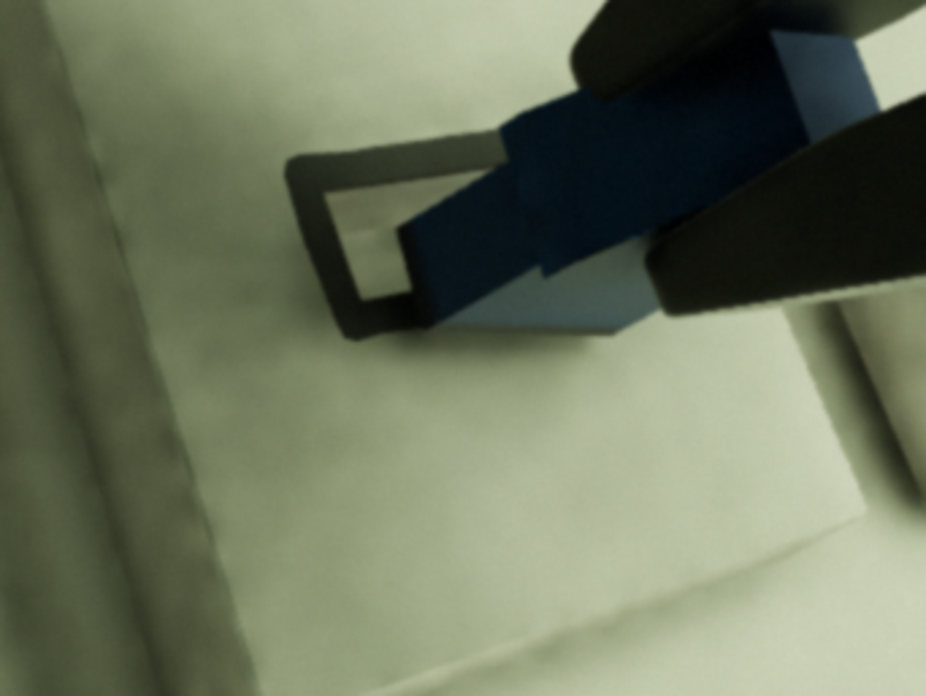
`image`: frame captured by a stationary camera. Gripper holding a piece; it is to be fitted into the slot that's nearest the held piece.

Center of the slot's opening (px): (462,224)
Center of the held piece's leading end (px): (508,284)
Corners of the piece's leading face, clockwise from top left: (395,227), (583,242), (612,336), (423,331)
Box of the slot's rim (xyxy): [320, 155, 592, 302]
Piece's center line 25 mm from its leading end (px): (825,102)
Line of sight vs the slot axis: 43.6°
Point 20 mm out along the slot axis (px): (652,77)
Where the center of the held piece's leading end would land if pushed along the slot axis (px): (478,305)
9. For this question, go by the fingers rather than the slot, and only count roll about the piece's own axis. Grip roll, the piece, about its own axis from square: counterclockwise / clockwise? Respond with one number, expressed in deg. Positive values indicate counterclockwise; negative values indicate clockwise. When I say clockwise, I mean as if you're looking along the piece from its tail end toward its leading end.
-5.2
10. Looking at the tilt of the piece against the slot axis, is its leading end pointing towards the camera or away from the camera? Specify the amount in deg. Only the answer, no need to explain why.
Towards, 11.2°
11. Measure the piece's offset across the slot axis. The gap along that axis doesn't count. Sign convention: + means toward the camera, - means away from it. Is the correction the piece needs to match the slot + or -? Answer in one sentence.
The correction is -.
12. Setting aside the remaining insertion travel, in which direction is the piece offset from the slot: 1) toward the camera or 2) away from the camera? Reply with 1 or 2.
1
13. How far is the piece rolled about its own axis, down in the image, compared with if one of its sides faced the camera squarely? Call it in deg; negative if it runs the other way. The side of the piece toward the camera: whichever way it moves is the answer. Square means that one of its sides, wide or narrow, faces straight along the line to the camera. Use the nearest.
-20.1
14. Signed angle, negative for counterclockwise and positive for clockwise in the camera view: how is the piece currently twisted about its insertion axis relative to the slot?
5.6°
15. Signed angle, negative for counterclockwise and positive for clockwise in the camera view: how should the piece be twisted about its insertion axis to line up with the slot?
-5.6°
